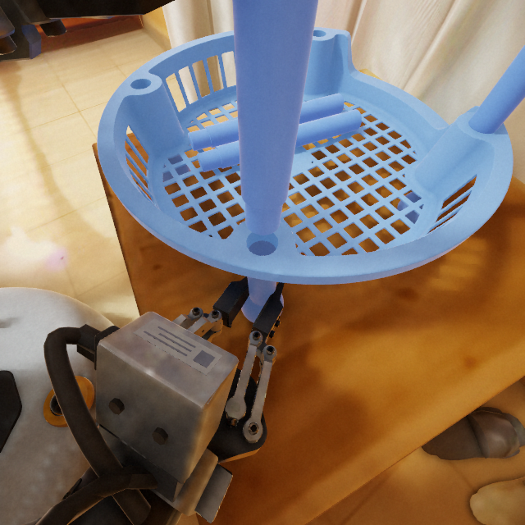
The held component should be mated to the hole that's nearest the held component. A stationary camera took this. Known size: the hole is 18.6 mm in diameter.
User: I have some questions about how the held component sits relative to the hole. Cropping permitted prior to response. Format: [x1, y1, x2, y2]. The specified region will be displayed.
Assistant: [150, 80, 370, 300]
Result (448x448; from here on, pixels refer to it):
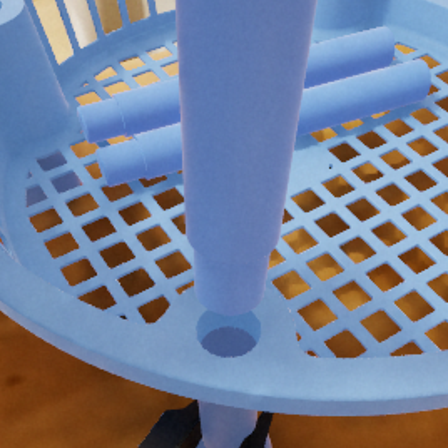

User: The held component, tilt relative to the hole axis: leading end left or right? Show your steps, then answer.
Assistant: Leading end at (229, 290)
50 mm back along its center line: (240, 98)
If it were straight, that would be at (230, 106)
The difference has a component of 10.0 px right
At about 5.78 px/mm, that's 10.0 / 5.78 = 1.7 mm
Its back end leans asin(1.7 / 50) = 2° that way, so its leading end points left
Answer: Left

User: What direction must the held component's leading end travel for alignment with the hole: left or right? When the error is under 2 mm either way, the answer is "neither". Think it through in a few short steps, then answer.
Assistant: Leading end at (229, 290), hole at (228, 329)
Gap along the axis ≈ 18.5 mm
Pushed straight in, it lands at (229, 331)
Its miss has a component of 0.8 px right
Scale that way ≈ 3.47 px/mm
Offset = 0.8 / 3.47 = 0.2 mm
Answer: neither

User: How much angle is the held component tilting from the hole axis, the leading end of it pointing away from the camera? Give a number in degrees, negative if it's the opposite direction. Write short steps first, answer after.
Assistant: Leading end at (229, 290)
50 mm back along its center line: (240, 98)
If it were straight, that would be at (230, 106)
The difference has a component of 9.3 px farther from the camera
At about 3.53 px/mm, that's 9.3 / 3.53 = 2.6 mm
Its back end leans asin(2.6 / 50) = 3° that way, so its leading end points closer to the camera
Answer: -3

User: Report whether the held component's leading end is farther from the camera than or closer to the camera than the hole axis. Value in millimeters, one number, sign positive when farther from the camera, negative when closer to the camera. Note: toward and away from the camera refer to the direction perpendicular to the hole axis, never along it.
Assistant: -0.5

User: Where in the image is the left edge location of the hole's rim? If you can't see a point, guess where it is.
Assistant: (196, 329)

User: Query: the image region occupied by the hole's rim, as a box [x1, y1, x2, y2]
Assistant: [196, 303, 261, 357]

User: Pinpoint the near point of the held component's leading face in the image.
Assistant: (229, 318)

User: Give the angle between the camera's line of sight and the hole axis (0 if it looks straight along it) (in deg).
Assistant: 34°
